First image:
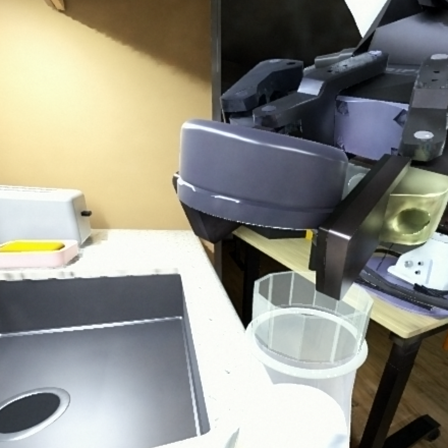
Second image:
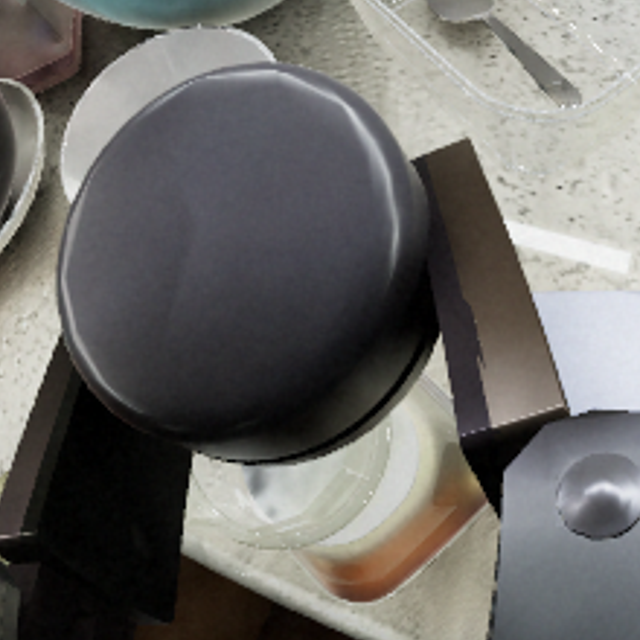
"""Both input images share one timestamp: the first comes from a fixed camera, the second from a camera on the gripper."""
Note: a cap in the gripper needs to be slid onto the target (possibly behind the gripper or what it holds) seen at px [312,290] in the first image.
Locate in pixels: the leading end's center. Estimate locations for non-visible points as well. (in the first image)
(262, 206)
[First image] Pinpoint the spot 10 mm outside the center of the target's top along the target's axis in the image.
(316, 257)
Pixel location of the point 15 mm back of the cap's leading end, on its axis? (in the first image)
(270, 140)
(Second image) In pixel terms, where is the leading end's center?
(271, 282)
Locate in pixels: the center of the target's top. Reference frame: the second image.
(243, 417)
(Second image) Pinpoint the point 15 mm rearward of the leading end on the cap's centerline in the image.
(203, 228)
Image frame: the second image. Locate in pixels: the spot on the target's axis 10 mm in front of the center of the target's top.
(215, 405)
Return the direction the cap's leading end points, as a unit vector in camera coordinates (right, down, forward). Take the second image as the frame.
[0.42, 0.35, 0.83]
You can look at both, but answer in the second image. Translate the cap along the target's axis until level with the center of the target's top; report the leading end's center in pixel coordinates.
(320, 336)
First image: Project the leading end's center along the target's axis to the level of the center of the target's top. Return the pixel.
(257, 286)
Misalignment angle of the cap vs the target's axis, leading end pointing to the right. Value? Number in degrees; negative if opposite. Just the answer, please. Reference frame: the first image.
-5
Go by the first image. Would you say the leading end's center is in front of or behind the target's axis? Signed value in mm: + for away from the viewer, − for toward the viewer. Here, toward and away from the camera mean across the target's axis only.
-0.6
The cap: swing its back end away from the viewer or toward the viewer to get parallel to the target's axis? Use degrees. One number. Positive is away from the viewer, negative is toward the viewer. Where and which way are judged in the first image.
4
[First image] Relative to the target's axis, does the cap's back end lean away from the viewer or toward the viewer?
toward
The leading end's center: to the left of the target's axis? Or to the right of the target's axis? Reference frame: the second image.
right
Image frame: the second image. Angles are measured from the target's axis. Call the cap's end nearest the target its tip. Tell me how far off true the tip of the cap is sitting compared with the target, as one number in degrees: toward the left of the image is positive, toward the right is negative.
-6°
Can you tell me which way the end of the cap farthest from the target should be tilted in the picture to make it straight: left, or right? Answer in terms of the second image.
Right
